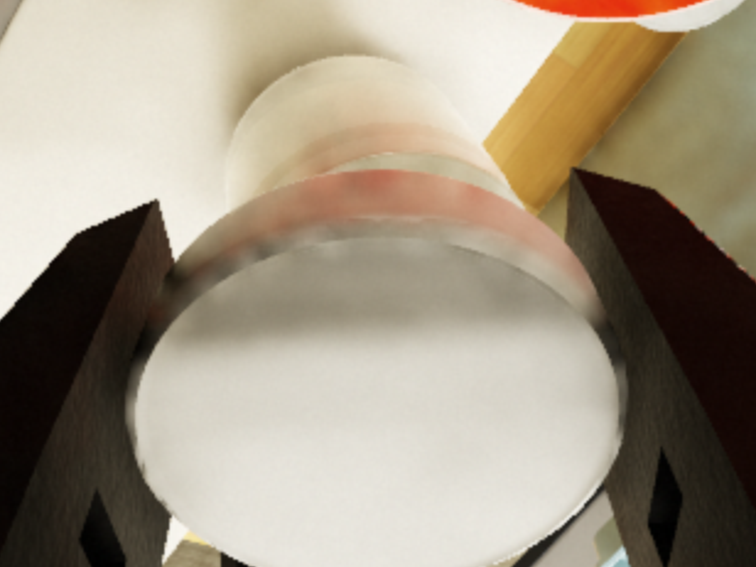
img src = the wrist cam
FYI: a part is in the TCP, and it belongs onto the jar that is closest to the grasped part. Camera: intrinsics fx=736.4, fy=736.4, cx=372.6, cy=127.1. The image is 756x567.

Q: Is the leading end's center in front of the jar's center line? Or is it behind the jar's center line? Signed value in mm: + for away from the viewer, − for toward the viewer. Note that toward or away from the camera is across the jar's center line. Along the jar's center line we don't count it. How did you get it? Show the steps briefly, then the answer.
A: Leading end at (376, 364), jar at (392, 291)
Gap along the axis ≈ 18.1 mm
Pushed straight on, it lands at (345, 259)
Its miss has a component of 45.2 px toward the viewer
Scale that way ≈ 6.51 px/mm
Offset = 45.2 / 6.51 = 6.9 mm
Final answer: -6.9
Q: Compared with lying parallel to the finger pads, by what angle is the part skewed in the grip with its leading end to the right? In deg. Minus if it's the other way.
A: 0
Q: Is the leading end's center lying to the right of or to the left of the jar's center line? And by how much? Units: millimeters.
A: 4.2 mm left
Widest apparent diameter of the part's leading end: 457 px
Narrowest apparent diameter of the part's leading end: 350 px
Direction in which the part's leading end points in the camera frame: [-0.02, -0.44, 0.90]
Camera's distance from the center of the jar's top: 9.5 cm
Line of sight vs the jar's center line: 40°
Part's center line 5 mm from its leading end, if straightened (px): (386, 402)
